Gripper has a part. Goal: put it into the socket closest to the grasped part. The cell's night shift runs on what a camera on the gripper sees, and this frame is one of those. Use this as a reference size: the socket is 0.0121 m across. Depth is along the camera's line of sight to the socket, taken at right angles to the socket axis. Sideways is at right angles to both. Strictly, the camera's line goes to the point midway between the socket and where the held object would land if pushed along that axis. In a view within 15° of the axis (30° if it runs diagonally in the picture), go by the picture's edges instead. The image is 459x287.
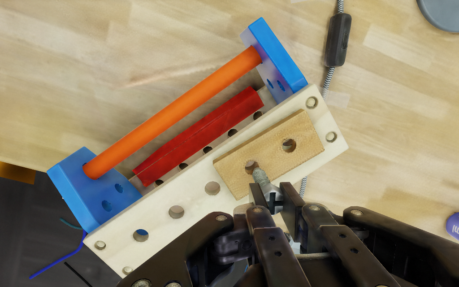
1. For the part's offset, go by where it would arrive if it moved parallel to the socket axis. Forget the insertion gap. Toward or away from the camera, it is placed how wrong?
Too far away from the camera

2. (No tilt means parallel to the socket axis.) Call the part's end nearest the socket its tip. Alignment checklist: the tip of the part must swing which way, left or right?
left
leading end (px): (257, 171)
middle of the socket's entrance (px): (252, 167)
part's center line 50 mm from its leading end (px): (271, 202)
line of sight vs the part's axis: 26.4 deg
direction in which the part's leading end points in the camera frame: [-0.08, -0.30, 0.95]
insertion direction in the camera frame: [-0.11, -0.28, 0.95]
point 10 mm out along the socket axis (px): (254, 172)
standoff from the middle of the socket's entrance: 0.5 cm
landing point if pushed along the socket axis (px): (255, 168)
